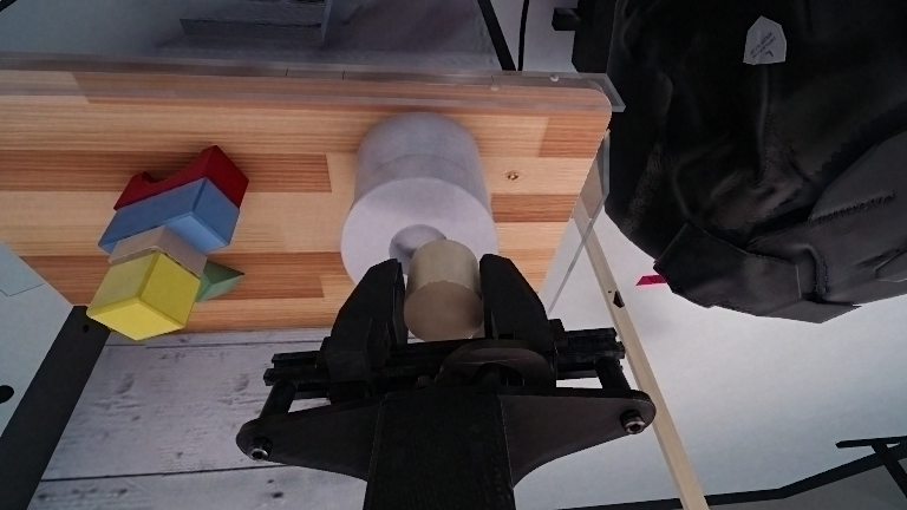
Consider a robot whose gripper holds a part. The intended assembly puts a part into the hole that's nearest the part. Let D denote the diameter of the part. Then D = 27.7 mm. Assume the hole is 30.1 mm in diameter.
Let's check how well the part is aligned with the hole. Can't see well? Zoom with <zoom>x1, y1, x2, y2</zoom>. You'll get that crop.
<zoom>360, 110, 560, 310</zoom>
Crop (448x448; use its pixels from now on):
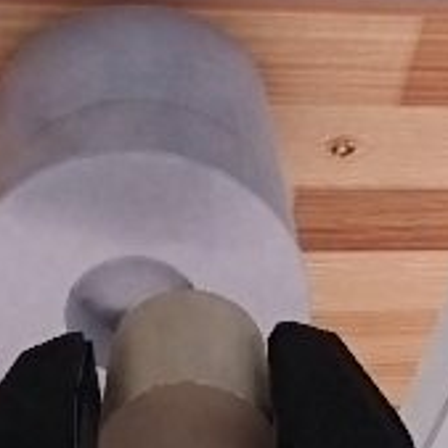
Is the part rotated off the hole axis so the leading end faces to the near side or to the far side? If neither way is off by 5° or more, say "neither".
neither
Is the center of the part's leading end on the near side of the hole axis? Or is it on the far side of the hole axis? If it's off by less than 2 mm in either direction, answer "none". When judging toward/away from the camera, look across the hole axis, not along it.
Near side
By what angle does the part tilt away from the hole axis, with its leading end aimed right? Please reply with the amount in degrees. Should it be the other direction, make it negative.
1
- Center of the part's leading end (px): (188, 356)
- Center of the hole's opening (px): (134, 317)
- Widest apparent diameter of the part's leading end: 156 px
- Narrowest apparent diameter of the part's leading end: 132 px
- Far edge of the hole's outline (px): (132, 375)
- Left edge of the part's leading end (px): (109, 353)
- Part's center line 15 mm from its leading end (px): (187, 404)
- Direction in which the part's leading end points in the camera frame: [-0.02, -0.49, 0.87]
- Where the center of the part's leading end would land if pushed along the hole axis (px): (186, 264)
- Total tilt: 1°
